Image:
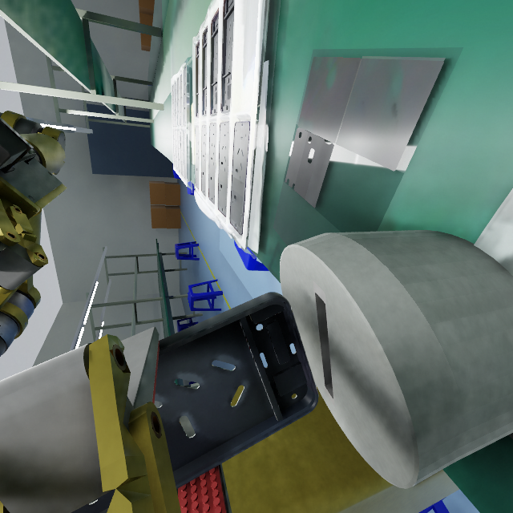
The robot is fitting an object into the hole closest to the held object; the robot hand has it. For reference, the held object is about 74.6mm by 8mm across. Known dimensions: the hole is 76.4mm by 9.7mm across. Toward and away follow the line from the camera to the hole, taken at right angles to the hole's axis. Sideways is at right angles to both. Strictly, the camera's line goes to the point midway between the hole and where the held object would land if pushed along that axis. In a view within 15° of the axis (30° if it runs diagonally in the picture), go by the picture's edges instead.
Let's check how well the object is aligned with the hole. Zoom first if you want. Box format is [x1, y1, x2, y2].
[150, 220, 380, 450]
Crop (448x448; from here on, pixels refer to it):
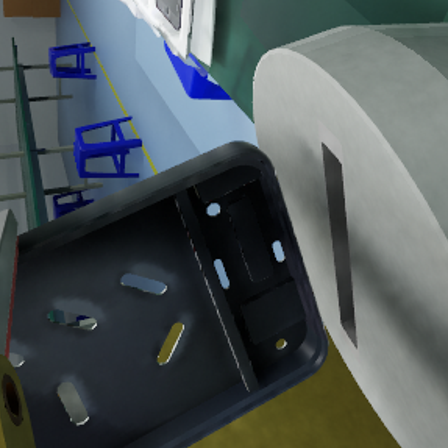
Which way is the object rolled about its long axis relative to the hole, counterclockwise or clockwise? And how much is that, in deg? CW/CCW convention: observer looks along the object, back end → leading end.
counterclockwise, 15°
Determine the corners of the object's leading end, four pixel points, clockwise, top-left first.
(258, 142), (270, 151), (333, 352), (320, 334)
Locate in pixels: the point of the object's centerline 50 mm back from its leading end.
(129, 337)
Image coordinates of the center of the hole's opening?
(341, 256)
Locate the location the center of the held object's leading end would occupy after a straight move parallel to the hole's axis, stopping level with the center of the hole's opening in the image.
(331, 236)
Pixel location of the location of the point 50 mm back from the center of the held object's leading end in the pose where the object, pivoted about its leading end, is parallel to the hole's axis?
(125, 324)
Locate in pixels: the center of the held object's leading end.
(297, 251)
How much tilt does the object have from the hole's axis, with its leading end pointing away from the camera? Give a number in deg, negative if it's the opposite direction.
1
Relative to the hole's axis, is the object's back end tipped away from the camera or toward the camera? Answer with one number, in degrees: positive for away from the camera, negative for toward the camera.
-1
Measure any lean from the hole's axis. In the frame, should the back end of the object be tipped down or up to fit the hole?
up
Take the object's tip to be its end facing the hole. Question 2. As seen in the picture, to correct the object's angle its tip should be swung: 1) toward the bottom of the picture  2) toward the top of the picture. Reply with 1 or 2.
1
